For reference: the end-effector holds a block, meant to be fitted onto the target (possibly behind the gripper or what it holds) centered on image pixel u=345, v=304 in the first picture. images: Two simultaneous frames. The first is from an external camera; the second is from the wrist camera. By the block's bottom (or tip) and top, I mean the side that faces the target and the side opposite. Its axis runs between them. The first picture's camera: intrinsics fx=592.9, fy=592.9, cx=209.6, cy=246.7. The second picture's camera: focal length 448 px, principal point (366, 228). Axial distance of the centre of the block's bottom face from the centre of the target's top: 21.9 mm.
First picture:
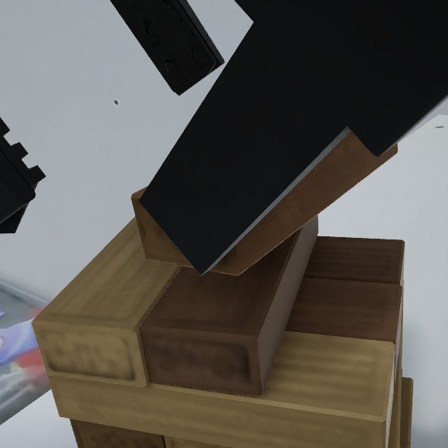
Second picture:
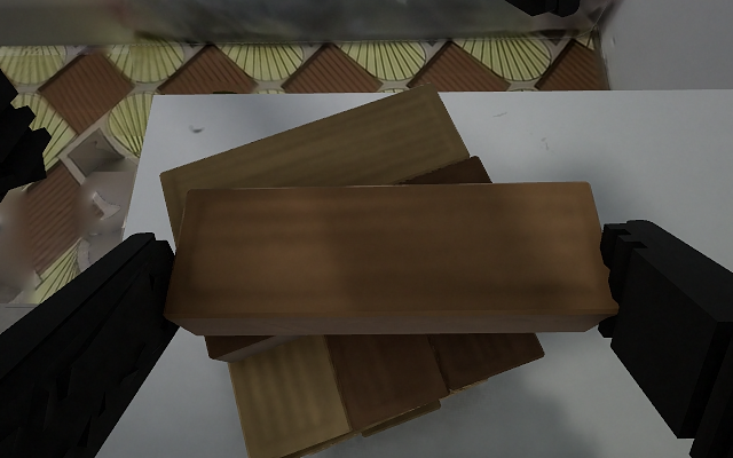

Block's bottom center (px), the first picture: (287, 200)
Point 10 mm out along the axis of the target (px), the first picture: (344, 264)
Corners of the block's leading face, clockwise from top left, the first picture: (144, 260), (317, 152), (399, 153), (238, 278)
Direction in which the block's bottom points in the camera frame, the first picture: [0.18, 0.90, 0.39]
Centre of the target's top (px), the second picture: (385, 359)
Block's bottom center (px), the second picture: (386, 273)
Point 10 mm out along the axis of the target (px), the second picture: (384, 356)
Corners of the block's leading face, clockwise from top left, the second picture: (213, 222), (562, 215), (586, 332), (194, 336)
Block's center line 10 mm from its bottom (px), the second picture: (387, 252)
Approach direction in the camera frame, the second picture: [0.04, 0.35, 0.94]
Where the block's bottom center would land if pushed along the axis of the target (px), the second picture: (386, 297)
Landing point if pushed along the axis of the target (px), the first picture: (292, 288)
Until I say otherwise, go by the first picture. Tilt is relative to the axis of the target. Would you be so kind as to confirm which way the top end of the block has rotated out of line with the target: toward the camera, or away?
Away
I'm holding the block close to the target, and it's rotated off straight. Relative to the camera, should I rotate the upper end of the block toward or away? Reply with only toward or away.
toward
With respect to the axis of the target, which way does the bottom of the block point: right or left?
Right
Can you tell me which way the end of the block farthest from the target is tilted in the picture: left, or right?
Left
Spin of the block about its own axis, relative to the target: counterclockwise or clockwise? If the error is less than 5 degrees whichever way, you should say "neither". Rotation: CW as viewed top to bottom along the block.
Clockwise
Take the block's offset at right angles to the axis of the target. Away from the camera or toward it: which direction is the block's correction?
Toward the camera.
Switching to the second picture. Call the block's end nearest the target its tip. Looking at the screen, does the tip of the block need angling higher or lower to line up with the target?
Higher
